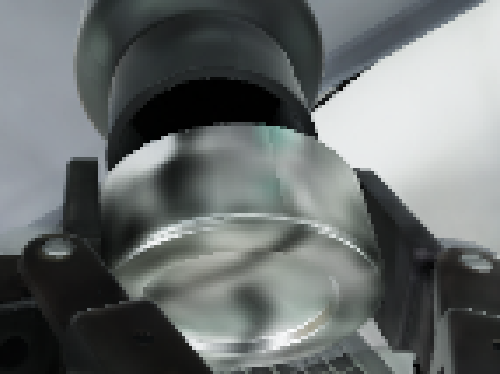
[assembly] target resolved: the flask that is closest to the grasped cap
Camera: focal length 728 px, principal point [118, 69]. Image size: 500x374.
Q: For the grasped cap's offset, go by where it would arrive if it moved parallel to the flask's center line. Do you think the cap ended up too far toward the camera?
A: No
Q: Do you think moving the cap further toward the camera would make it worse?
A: No
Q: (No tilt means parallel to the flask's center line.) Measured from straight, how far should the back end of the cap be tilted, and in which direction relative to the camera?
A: 16°, toward the camera
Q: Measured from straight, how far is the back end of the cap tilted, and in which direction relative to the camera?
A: 16°, away from the camera
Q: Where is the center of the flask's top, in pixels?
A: [212, 161]
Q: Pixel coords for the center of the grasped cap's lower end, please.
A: [225, 210]
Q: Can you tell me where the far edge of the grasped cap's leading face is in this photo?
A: [237, 279]
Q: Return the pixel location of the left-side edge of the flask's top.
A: [106, 177]
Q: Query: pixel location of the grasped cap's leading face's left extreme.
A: [96, 225]
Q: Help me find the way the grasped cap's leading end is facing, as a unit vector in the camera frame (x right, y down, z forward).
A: [0.00, -0.68, 0.73]
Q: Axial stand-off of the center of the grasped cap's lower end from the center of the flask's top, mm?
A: 13 mm
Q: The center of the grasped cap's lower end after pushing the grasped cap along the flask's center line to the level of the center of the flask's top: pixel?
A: [219, 177]
